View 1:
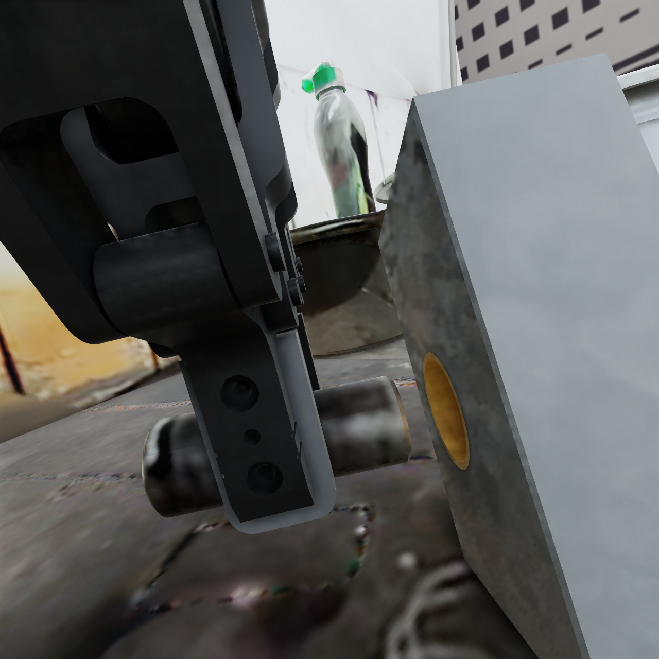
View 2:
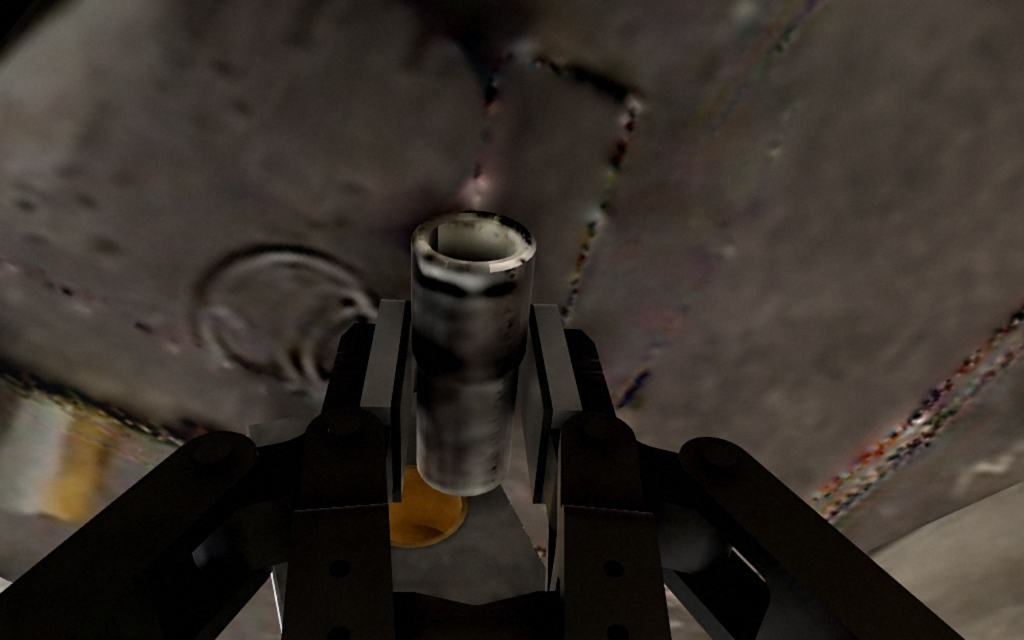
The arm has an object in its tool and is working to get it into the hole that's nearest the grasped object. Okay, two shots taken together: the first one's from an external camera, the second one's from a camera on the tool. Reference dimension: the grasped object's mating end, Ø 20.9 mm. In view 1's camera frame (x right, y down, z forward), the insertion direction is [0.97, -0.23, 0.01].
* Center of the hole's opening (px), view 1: (443, 409)
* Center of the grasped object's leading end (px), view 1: (400, 416)
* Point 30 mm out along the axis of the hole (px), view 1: (306, 441)
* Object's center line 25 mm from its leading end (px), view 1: (299, 438)
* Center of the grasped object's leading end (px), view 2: (463, 465)
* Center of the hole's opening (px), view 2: (412, 503)
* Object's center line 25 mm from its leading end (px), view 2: (467, 379)
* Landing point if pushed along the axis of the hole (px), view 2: (462, 489)
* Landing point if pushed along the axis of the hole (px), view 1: (430, 409)
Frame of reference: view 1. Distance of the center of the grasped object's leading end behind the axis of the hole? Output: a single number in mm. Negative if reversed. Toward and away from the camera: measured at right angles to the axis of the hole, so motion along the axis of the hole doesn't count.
+12.0
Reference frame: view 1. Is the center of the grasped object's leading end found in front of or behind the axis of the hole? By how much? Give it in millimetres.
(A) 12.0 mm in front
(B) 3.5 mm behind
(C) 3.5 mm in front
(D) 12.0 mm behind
D
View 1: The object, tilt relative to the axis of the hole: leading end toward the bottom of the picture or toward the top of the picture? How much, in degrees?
1° down
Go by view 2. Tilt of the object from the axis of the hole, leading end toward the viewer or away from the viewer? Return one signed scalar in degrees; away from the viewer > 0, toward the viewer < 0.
+1
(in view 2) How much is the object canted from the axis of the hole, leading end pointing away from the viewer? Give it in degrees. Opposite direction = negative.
+1
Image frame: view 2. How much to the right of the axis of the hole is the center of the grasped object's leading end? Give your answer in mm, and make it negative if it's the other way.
+11.2
